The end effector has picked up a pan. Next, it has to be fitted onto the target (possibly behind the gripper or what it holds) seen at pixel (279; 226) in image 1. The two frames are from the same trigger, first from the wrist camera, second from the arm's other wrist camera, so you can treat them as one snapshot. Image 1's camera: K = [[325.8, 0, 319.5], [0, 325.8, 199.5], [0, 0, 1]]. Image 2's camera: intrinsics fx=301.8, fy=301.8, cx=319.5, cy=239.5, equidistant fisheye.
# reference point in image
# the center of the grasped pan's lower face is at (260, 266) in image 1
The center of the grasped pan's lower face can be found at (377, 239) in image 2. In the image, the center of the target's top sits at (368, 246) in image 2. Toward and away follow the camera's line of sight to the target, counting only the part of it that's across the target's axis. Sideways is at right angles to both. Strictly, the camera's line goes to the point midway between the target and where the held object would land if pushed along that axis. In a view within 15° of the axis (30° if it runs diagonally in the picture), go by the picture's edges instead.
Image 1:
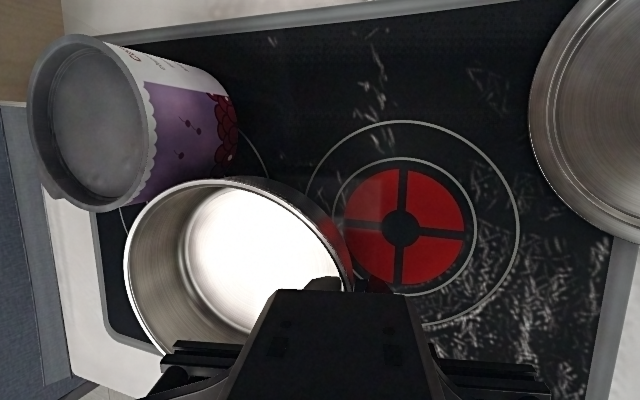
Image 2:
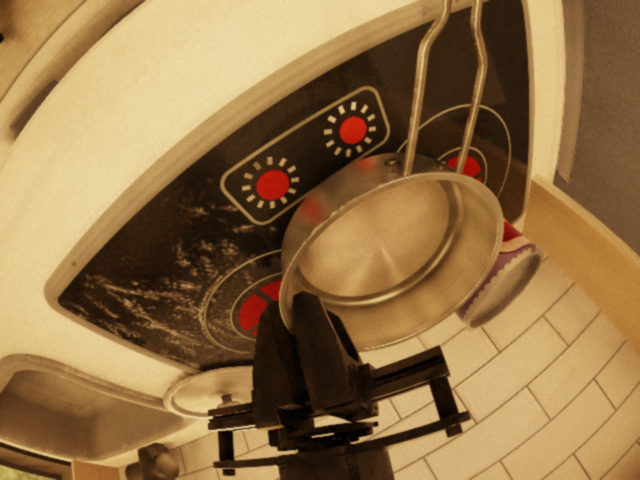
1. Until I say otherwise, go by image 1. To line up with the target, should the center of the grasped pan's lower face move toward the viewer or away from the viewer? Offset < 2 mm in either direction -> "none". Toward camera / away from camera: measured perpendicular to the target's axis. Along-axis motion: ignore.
Toward

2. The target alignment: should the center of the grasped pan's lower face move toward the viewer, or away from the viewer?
Toward

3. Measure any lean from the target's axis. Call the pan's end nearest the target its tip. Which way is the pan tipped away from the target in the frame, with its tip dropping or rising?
rising

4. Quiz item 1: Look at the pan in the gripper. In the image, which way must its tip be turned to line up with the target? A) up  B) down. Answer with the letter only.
B

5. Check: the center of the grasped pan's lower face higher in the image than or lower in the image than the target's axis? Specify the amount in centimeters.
Lower, 1.14 cm

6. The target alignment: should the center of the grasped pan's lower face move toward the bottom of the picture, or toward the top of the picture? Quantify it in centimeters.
Up, 1.14 cm

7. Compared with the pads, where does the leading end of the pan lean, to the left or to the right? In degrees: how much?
Right, 7°

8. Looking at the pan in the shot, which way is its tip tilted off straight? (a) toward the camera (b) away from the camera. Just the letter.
b
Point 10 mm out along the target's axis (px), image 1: (269, 231)
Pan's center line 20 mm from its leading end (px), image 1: (241, 288)
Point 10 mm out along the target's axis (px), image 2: (377, 258)
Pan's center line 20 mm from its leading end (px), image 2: (395, 269)
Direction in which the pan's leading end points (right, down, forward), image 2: [-0.23, -0.62, 0.75]
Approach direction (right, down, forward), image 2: [-0.38, -0.61, 0.69]
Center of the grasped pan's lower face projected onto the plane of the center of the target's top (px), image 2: (364, 223)
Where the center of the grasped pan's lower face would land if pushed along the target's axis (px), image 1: (273, 257)
